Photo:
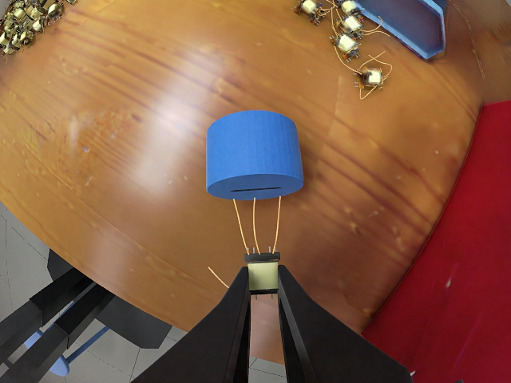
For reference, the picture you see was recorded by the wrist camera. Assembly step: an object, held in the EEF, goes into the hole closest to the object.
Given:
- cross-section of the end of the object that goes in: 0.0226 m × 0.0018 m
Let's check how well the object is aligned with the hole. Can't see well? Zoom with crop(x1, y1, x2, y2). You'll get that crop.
crop(180, 140, 390, 350)
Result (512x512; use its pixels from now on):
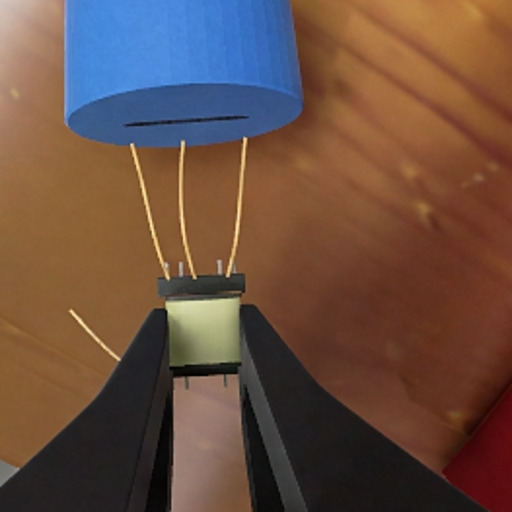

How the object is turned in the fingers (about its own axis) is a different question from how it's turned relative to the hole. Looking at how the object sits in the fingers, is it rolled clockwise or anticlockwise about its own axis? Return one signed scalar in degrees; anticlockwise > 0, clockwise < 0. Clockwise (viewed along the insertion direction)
-1

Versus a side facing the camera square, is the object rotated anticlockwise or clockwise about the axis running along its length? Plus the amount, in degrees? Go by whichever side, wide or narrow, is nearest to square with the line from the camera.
Clockwise, 1°

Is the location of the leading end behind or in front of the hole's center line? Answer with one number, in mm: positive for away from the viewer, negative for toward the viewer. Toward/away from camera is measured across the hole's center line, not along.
-12.2

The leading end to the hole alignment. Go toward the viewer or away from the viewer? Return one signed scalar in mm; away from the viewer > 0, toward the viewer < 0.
12.2
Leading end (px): x=188, y=140
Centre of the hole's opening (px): x=184, y=121
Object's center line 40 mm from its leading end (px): x=199, y=348
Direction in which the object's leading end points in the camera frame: [-0.05, -0.97, 0.24]
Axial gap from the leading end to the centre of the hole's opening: 7.1 mm
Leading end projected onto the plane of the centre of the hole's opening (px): x=186, y=105
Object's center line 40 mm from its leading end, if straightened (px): x=202, y=348
